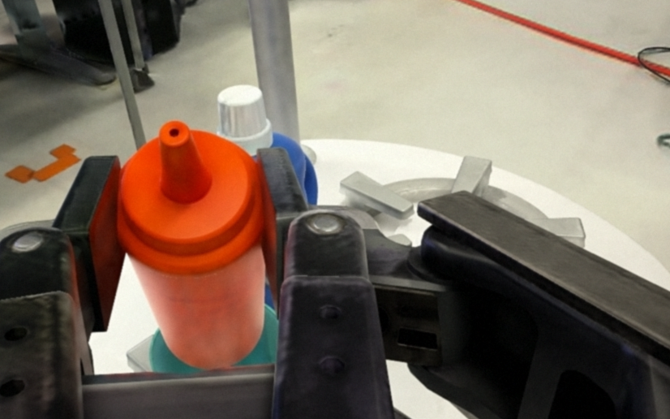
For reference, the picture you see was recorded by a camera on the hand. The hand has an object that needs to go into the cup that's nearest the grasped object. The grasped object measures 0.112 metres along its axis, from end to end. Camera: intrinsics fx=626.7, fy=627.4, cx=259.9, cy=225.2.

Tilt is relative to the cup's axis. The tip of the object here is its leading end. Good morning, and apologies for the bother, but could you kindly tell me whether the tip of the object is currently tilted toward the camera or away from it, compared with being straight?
Away
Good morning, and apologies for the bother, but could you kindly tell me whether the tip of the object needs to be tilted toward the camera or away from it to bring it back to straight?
Toward
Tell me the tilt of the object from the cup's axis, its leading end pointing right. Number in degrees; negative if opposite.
0
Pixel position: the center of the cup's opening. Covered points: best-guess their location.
[218, 342]
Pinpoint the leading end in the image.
[212, 319]
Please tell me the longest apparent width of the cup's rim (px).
133 px
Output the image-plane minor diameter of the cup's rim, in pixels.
98 px
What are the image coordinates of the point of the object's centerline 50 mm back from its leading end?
[201, 262]
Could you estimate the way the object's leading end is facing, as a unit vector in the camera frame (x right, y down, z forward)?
[-0.01, 0.44, 0.90]
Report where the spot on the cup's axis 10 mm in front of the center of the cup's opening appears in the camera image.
[213, 322]
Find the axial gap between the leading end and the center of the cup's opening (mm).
11.2 mm
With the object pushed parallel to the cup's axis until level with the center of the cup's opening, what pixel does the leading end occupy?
[217, 341]
